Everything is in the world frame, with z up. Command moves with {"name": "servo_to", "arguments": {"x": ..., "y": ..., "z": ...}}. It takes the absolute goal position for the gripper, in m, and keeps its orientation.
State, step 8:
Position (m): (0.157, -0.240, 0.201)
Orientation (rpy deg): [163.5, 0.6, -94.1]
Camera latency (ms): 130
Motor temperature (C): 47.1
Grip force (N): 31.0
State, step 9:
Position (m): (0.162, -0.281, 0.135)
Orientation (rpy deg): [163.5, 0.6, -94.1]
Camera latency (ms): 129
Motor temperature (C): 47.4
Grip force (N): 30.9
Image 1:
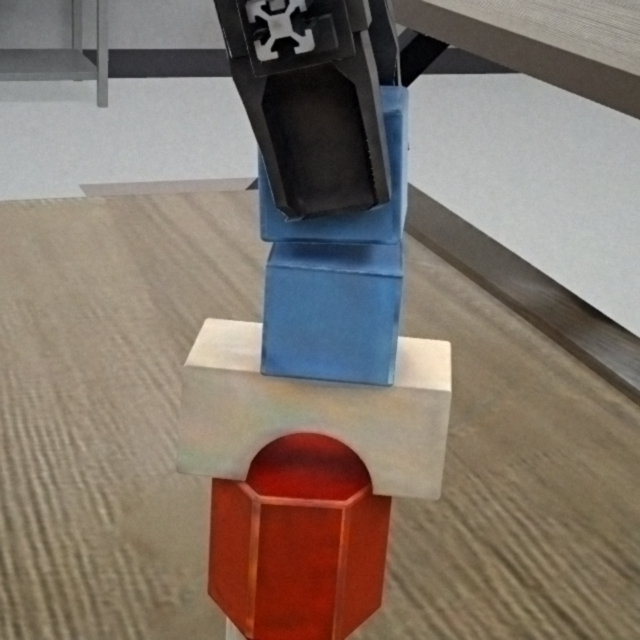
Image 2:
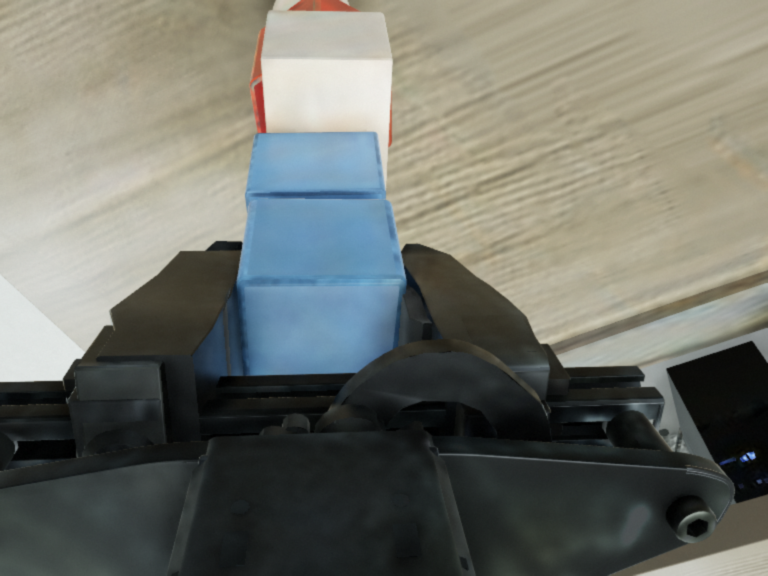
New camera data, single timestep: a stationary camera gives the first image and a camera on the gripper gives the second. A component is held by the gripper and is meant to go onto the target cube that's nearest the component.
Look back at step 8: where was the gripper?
(0.157, -0.240, 0.201)

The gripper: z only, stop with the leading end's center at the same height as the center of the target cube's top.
{"name": "servo_to", "arguments": {"x": 0.162, "y": -0.281, "z": 0.130}}
